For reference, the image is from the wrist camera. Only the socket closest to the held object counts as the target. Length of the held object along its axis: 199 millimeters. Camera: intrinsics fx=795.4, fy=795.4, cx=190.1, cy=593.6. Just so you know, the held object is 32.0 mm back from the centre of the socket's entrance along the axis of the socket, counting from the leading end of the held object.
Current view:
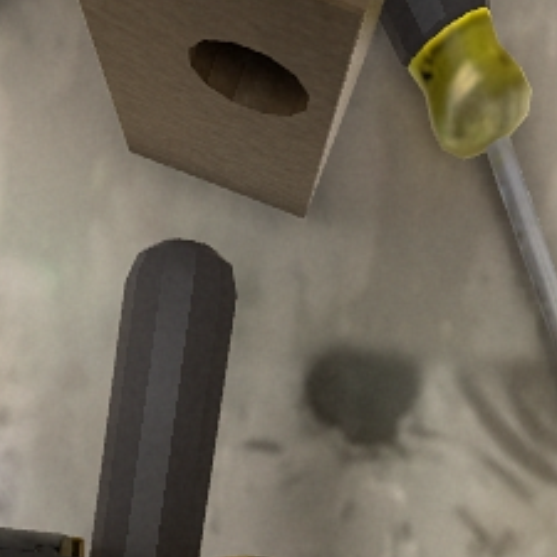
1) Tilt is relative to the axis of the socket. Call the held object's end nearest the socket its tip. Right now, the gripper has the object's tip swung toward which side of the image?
Left
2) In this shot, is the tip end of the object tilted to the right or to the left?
It's tilted to the left.
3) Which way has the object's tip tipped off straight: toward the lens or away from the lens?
Away from the lens, by 6°.
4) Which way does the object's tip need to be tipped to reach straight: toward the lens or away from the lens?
Toward the lens, by 6°.
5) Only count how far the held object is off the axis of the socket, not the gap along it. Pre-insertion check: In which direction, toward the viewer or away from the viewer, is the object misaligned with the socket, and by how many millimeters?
Away from the viewer, 4.5 mm
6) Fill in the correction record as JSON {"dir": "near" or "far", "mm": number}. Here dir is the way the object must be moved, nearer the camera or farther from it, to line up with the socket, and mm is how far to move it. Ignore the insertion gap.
{"dir": "near", "mm": 4.5}
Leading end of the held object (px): [186, 247]
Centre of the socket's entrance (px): [248, 80]
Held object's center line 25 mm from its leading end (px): [172, 370]
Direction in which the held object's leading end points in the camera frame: [0.12, -0.99, -0.11]
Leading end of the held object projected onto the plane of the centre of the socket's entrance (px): [243, 88]
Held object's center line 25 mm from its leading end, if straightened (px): [145, 364]
